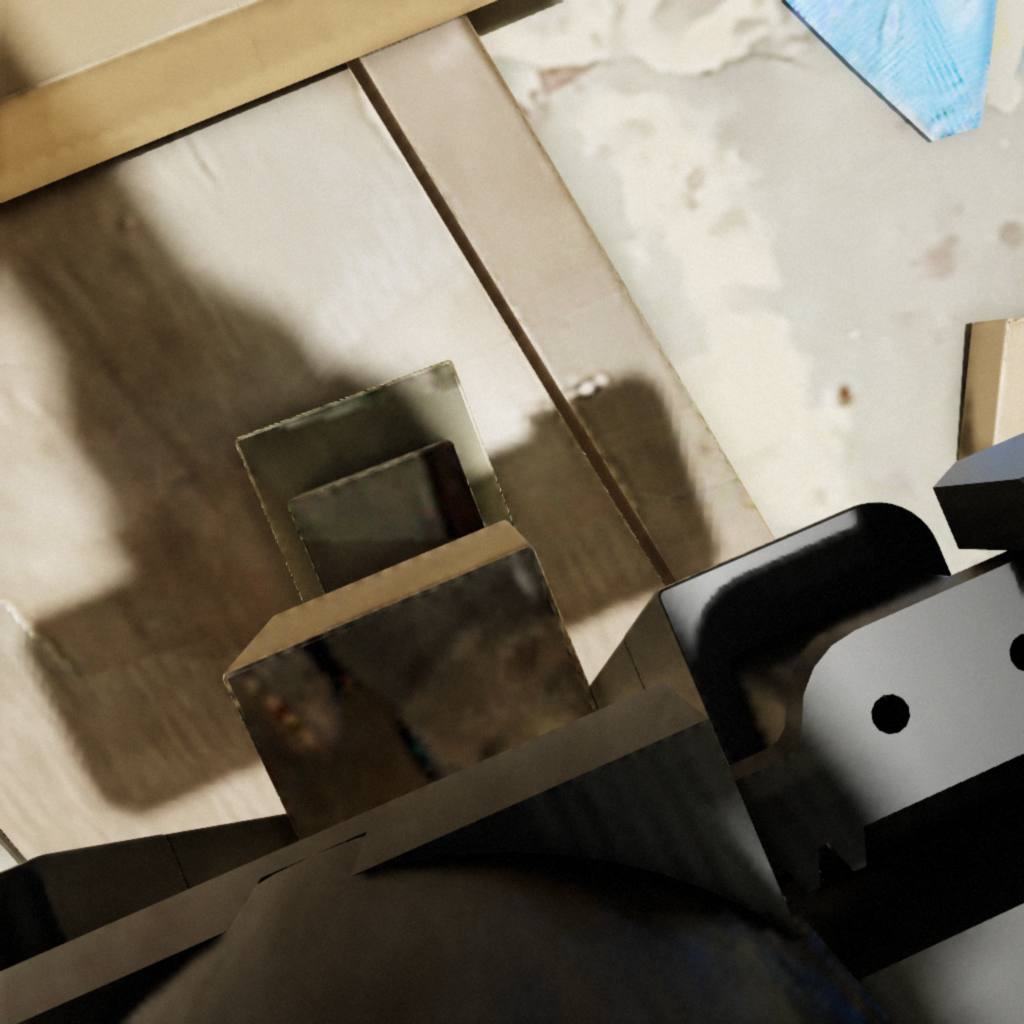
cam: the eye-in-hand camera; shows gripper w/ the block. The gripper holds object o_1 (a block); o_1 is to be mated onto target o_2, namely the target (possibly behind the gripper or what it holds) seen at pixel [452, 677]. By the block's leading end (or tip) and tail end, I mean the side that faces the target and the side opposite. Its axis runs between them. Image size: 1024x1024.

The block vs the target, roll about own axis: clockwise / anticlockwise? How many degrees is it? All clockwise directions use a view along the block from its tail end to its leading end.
Anticlockwise, 1 deg
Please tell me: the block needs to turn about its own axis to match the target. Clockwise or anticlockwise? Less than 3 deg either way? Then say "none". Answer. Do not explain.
none
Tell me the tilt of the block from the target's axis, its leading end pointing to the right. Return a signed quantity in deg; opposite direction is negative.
1
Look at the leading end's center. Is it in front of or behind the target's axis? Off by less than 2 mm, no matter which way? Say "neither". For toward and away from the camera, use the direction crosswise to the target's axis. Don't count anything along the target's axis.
Behind
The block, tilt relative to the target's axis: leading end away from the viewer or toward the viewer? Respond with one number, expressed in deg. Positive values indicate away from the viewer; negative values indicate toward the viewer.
1
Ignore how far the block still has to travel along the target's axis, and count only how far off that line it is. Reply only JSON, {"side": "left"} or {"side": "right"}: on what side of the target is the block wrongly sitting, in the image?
{"side": "right"}
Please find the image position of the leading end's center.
(465,739)
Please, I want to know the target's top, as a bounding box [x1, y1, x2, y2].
[282, 436, 605, 902]
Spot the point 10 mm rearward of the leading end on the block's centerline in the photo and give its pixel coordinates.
(467,760)
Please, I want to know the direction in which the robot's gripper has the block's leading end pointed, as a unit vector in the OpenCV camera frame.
[-0.11, -0.10, 0.99]
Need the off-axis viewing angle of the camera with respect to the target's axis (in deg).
19 deg
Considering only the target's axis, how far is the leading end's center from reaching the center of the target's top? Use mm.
31.7 mm
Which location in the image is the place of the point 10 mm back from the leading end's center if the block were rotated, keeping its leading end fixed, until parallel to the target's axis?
(468,760)
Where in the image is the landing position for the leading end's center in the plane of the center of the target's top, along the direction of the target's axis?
(457,687)
